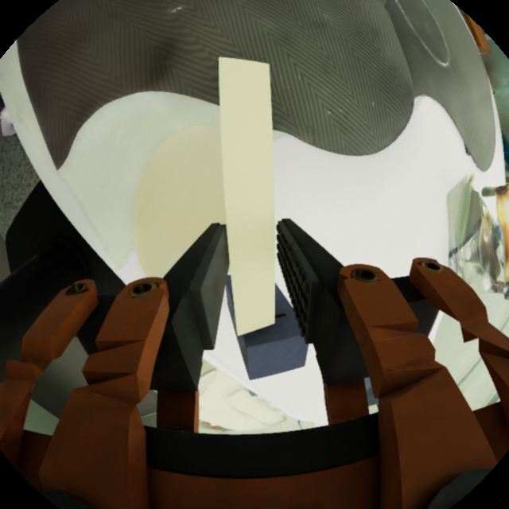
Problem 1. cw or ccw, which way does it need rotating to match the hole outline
cw
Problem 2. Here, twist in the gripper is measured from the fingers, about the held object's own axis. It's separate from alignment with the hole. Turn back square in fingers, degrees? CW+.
+24°
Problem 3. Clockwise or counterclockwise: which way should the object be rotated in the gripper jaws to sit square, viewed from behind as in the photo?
Clockwise
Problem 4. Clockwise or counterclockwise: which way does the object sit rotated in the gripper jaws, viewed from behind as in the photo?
Counterclockwise
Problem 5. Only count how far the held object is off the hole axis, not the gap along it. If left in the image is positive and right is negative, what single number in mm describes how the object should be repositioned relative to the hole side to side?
-7.5 mm
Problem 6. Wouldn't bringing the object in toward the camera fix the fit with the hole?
No
